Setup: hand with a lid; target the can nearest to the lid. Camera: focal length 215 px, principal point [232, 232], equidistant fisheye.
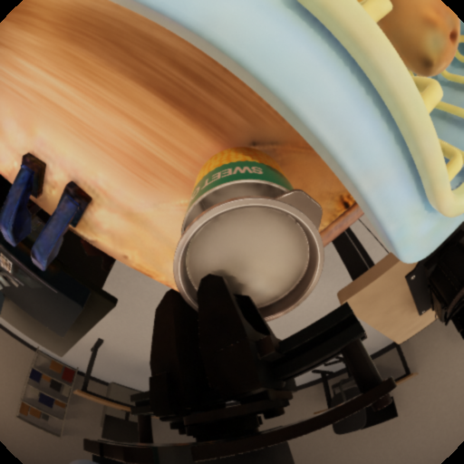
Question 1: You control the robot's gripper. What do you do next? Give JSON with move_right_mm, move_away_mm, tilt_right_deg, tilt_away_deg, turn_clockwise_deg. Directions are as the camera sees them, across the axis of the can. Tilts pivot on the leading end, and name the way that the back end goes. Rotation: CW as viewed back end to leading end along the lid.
{"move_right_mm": 0.4, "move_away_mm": -3.7, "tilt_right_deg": -4, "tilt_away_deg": 11, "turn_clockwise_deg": 0}
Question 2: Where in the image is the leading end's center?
[248, 262]
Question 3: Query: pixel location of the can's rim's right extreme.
[308, 234]
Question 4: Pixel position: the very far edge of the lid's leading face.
[254, 307]
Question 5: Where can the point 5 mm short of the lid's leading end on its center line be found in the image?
[250, 269]
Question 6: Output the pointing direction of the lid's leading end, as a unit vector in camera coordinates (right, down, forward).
[-0.06, -0.42, 0.91]
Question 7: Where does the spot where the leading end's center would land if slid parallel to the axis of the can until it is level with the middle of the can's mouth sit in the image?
[247, 247]
